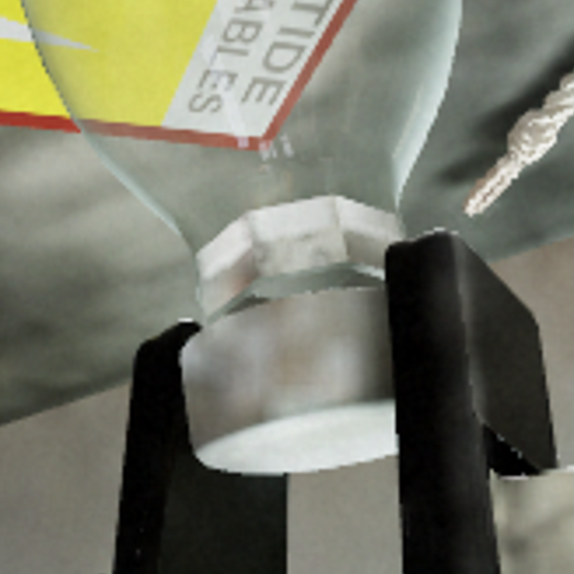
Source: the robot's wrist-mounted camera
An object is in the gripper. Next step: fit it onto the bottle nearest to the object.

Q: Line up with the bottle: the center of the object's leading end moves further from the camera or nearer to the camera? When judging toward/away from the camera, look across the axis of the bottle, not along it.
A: further
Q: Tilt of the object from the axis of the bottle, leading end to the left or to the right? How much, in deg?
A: right, 1°
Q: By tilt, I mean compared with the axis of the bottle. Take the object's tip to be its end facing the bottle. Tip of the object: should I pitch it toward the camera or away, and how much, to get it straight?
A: Away, 7°
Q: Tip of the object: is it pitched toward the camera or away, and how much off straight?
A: Toward, 7°
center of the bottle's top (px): (311, 317)
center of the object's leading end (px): (313, 337)
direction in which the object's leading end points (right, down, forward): [-0.15, -0.92, 0.36]
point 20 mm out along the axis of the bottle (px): (344, 487)
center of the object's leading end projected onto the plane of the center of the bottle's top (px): (307, 310)
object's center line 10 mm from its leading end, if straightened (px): (329, 422)
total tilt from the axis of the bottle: 7°
